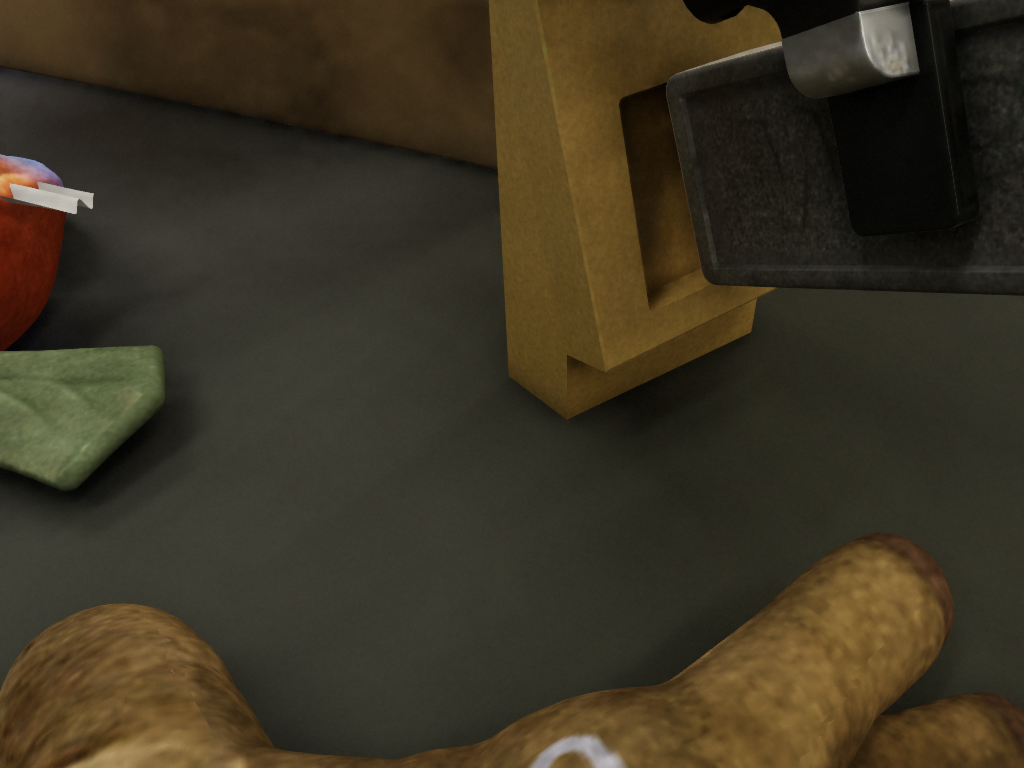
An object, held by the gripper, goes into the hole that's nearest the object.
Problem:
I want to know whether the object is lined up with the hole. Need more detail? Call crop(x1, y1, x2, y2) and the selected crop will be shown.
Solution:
crop(504, 0, 1024, 520)
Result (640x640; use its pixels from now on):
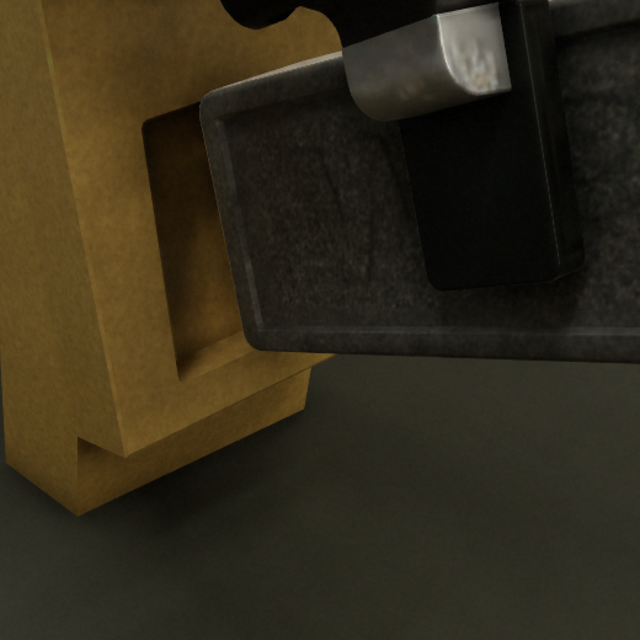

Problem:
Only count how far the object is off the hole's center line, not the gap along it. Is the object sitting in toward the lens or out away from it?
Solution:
out

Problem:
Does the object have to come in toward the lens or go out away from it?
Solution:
in

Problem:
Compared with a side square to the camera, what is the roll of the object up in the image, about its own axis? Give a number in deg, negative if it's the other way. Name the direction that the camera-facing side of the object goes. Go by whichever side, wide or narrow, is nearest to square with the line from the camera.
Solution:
-12

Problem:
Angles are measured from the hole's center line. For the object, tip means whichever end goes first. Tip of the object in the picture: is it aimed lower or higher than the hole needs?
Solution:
lower

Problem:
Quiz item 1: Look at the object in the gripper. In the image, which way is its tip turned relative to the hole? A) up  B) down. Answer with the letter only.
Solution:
B

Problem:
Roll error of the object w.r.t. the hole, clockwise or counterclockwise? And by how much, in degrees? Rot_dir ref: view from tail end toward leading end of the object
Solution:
Clockwise, 1°

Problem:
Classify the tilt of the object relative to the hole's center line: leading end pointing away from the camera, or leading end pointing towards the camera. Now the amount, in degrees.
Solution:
Towards, 1°

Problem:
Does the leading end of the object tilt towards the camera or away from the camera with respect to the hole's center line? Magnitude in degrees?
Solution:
Towards, 1°

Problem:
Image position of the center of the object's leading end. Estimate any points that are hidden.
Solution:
[269, 208]

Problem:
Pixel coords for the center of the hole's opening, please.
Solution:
[223, 235]

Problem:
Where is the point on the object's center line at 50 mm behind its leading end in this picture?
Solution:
[494, 183]

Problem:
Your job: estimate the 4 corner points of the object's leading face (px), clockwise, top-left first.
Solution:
[189, 103], [294, 68], [338, 301], [243, 347]

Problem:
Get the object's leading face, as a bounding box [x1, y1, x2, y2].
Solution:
[189, 68, 338, 347]

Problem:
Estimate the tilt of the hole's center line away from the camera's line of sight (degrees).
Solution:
42°

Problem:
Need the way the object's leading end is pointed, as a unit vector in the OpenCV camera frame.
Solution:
[-0.53, -0.13, 0.84]

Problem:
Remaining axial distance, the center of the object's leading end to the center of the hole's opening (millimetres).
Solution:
8.4 mm

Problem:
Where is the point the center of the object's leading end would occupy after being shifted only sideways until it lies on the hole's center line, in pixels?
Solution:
[250, 239]

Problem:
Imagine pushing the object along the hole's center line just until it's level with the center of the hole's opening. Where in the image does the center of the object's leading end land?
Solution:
[240, 205]
